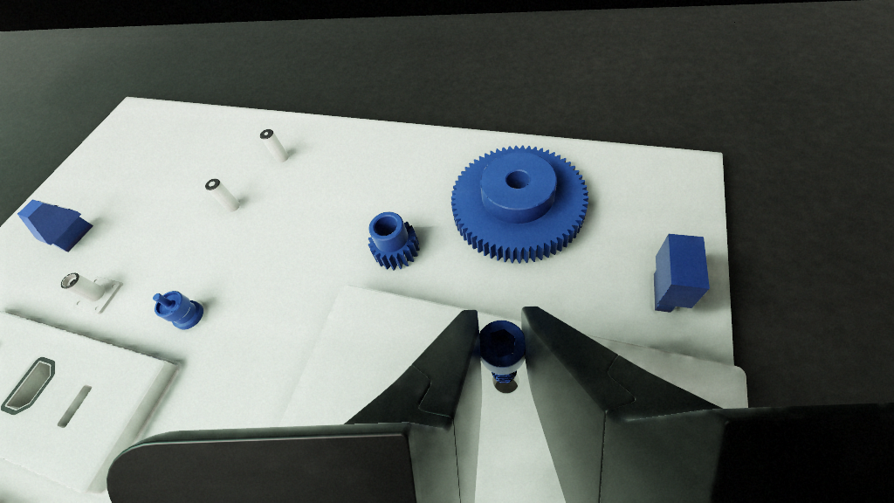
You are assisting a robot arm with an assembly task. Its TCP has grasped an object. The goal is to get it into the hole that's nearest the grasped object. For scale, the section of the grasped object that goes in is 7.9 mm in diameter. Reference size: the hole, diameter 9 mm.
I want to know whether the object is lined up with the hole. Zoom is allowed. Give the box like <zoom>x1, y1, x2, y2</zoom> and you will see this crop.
<zoom>450, 320, 550, 420</zoom>
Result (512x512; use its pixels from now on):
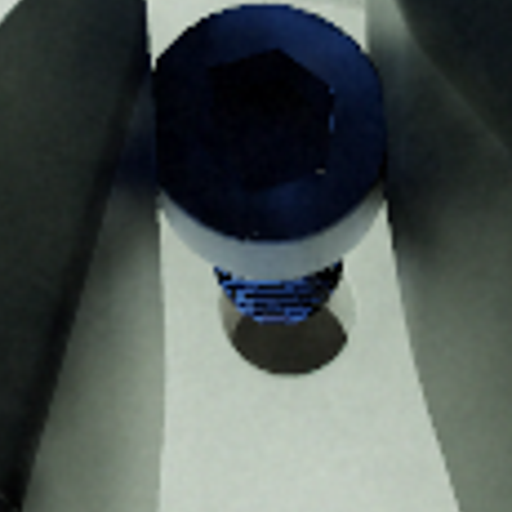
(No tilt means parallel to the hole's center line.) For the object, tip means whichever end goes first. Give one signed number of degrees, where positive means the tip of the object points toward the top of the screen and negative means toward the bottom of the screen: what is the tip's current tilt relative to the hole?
2
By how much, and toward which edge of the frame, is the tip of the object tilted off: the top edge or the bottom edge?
2° toward the top edge
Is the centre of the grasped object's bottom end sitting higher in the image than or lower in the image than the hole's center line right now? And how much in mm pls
lower, 1.7 mm
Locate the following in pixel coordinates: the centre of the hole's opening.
(287, 306)
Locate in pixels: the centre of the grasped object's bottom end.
(277, 257)
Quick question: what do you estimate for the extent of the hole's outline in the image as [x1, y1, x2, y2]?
[221, 241, 353, 374]
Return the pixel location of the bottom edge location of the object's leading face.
(282, 325)
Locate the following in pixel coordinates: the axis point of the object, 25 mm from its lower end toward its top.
(266, 134)
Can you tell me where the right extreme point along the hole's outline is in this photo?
(354, 304)
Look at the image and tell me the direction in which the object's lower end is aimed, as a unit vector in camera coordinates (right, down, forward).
[0.14, 0.49, 0.86]
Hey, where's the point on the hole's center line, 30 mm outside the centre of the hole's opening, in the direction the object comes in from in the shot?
(279, 171)
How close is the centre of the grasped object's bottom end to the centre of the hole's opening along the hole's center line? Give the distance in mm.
Hard to tell from nearly end-on: about 8 to 25 mm. A side view would help.
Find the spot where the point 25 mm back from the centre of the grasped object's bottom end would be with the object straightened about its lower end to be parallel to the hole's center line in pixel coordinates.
(267, 121)
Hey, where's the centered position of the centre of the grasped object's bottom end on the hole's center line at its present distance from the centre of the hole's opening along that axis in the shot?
(282, 228)
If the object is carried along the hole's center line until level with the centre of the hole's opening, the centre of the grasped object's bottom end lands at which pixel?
(282, 333)
